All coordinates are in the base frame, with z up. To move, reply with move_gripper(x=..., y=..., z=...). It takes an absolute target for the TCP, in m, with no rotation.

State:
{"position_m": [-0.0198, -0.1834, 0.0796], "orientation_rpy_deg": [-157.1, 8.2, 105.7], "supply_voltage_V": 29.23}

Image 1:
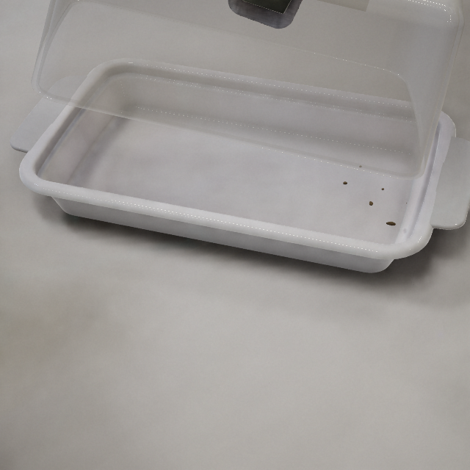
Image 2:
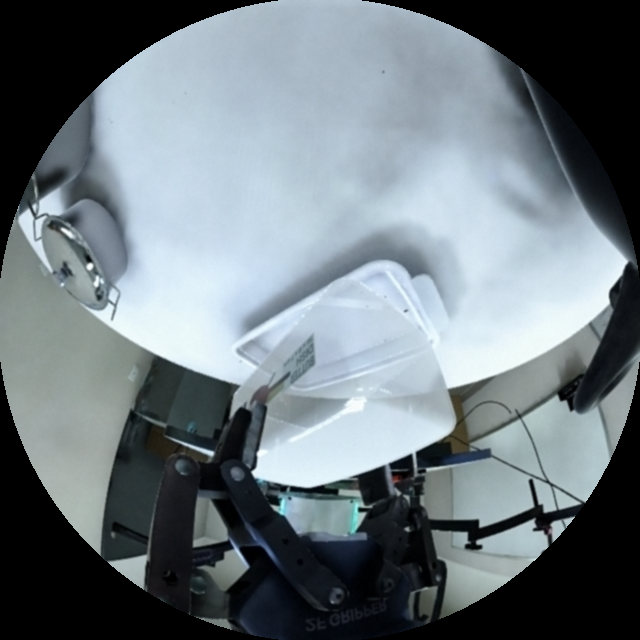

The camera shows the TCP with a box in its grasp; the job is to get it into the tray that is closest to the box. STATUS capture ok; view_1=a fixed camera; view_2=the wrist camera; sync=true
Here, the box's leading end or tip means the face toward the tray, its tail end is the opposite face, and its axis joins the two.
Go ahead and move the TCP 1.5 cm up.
move_gripper(x=-0.0198, y=-0.1834, z=0.0946)
